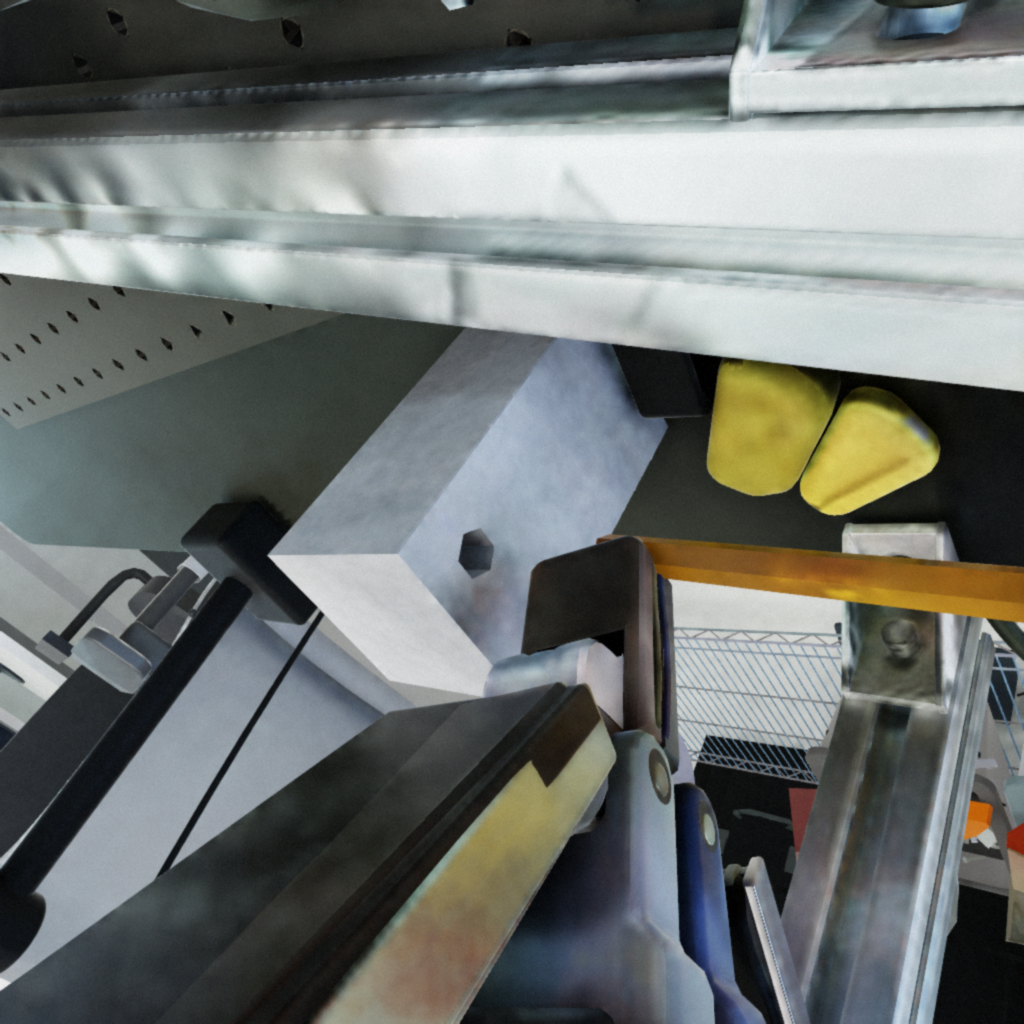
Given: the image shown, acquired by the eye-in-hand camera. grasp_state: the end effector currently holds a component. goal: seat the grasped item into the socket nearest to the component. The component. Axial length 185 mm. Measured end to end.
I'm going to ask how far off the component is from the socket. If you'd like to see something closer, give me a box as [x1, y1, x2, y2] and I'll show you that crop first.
[420, 240, 860, 680]
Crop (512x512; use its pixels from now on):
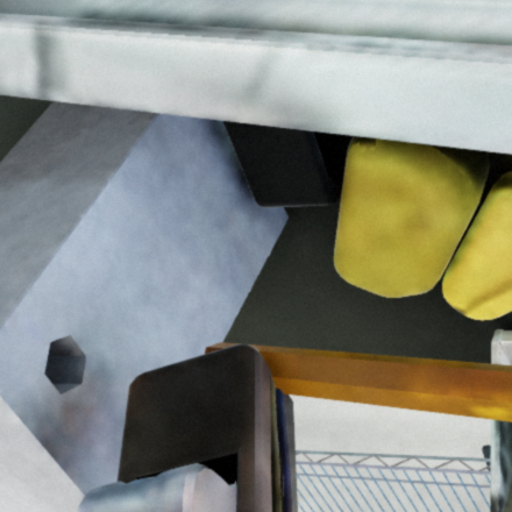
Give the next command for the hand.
Tilt the component's rear end 5° toward the top of the picture and 3° further from the camera, pivoting on its leading end. Shift the component 4.7 mm nearer to the camera. Then guide it straight in.
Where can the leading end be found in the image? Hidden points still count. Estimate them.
(212, 363)
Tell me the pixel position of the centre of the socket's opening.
(65, 364)
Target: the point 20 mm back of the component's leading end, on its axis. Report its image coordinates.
(321, 373)
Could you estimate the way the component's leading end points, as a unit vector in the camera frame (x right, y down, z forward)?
[-0.70, -0.04, 0.71]
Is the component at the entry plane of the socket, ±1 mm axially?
no
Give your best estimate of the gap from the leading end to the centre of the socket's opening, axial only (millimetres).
29.0 mm
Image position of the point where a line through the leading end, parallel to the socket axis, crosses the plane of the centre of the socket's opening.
(84, 364)
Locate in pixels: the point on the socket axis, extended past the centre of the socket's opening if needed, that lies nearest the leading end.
(194, 363)
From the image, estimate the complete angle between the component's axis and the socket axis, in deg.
6°
